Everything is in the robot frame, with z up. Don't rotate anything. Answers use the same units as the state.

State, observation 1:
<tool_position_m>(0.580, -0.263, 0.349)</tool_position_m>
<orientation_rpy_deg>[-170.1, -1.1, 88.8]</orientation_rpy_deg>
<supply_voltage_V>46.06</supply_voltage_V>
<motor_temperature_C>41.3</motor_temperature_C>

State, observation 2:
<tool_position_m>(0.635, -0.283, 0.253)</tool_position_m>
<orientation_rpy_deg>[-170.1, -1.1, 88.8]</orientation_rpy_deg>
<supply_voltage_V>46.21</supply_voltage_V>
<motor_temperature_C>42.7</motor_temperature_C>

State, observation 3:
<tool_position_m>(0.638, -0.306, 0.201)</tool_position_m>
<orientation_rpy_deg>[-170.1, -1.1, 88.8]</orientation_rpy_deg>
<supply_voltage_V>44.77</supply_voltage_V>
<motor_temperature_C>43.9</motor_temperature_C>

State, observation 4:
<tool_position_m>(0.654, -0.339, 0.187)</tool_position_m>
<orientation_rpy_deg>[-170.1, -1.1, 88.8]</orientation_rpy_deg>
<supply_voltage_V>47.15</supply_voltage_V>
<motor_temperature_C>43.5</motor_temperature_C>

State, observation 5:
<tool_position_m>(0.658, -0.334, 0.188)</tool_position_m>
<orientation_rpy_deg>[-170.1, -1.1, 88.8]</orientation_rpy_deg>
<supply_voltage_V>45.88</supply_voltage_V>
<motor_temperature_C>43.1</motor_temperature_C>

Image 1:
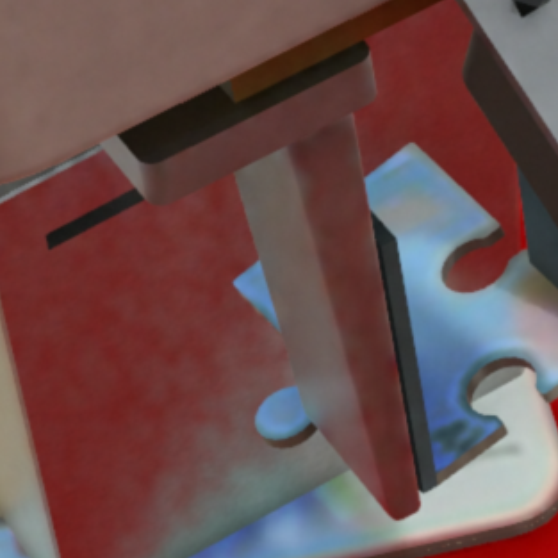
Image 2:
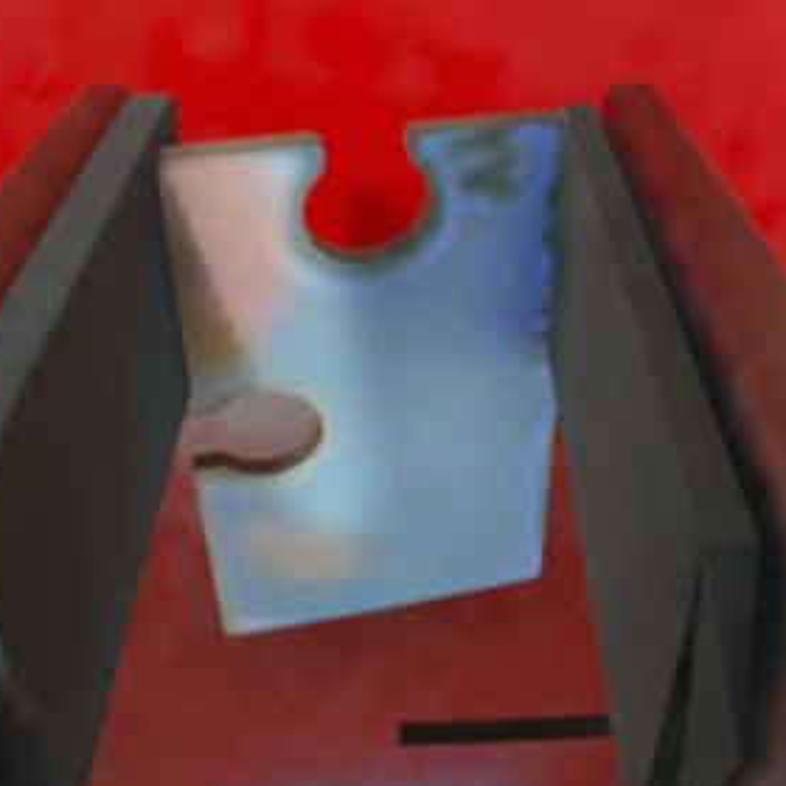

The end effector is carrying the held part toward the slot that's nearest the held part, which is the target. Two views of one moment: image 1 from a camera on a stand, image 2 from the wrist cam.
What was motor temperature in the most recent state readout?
43.1 C

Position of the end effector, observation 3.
(0.638, -0.306, 0.201)

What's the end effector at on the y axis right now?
-0.334
